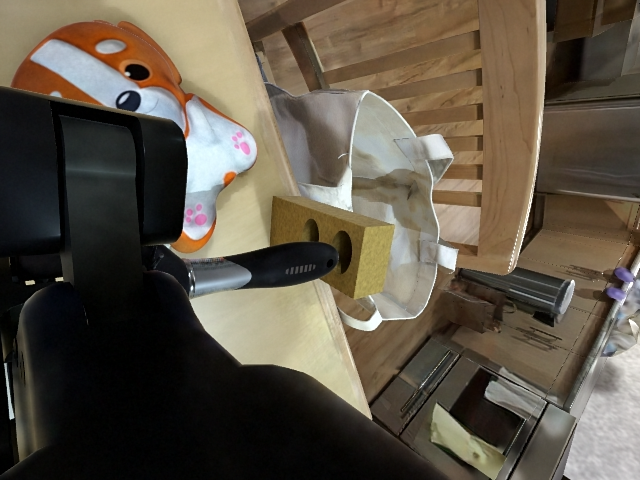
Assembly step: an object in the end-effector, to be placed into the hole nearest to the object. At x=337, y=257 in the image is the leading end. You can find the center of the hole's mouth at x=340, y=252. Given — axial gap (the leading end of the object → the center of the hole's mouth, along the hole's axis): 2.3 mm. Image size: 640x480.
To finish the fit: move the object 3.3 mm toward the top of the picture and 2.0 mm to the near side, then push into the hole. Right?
Yes. It's already straight, so go ahead.
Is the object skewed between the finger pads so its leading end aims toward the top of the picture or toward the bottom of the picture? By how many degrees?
2° up
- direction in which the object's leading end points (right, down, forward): [0.75, -0.08, 0.65]
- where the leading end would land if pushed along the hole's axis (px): x=339, y=257
